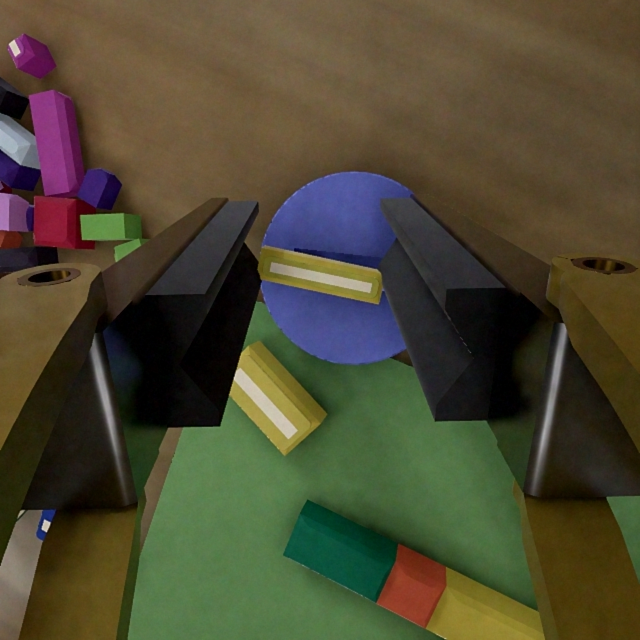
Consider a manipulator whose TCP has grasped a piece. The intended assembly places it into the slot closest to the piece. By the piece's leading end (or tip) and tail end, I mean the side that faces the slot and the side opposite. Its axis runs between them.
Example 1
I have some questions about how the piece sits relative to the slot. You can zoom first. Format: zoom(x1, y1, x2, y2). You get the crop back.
zoom(210, 120, 460, 370)
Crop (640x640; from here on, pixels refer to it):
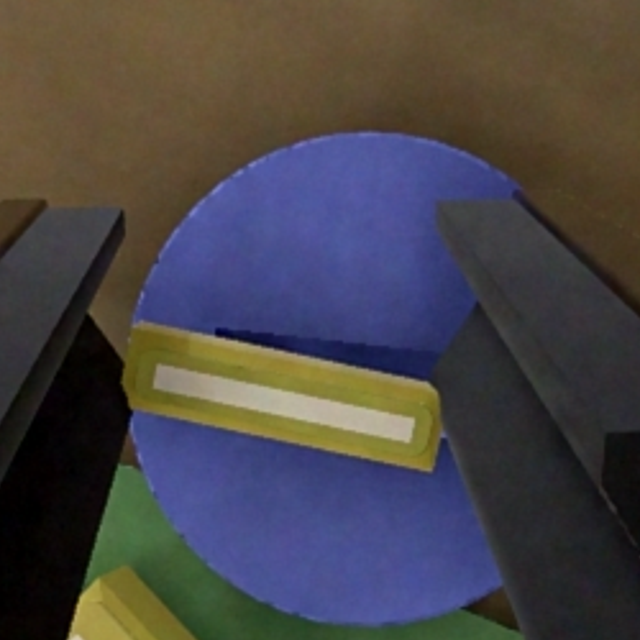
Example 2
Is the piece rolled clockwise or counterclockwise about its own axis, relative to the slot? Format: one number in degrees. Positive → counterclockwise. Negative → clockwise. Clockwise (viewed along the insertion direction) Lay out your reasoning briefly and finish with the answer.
Across its leading end, its midline runs from x=134, y=357 to x=429, y=420
Matched to the slot, that would run from x=131, y=374 to x=432, y=404
So it's rolled about 6° clockwise
Answer: -6
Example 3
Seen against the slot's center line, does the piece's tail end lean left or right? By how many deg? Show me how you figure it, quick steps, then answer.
Leading end at x=282, y=389
10 mm back along its center line: x=284, y=401
If it were straight, that would be at x=259, y=392
The difference has a component of 24.1 px right
At about 9.89 px/mm, that's 24.1 / 9.89 = 2.4 mm
Its tail end leans asin(2.4 / 10) = 14° that way, so its leading end points left
Answer: right, 14°
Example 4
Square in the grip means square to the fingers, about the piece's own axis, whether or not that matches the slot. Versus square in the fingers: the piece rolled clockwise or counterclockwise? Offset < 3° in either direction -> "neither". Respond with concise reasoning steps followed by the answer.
Across its leading end, its midline runs from x=134, y=357 to x=429, y=420
Square in the fingers, that would run from x=131, y=392 to x=433, y=386
So it's rolled about 13° clockwise
Answer: clockwise
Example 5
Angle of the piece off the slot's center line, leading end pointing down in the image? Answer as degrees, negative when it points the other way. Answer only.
-5
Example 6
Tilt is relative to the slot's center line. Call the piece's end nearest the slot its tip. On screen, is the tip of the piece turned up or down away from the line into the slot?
up
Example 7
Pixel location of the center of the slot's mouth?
x=357, y=385
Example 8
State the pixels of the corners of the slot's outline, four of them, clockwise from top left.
x=215, y=327, x=515, y=360, x=504, y=445, x=207, y=408
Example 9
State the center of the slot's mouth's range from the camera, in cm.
14.0 cm
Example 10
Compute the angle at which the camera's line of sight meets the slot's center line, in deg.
10°
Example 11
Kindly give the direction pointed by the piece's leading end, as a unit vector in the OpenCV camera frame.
[-0.02, -0.21, 0.98]
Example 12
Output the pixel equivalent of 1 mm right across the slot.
9.1
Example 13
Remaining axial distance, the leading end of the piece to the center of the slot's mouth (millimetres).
Unclear when looking along the axis: probably 0 to 13 mm. A look from the side would settle it.
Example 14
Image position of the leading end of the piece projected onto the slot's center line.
x=347, y=386
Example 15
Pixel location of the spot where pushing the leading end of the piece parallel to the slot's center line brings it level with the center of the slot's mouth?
x=294, y=388
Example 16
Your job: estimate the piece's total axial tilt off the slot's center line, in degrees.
15°
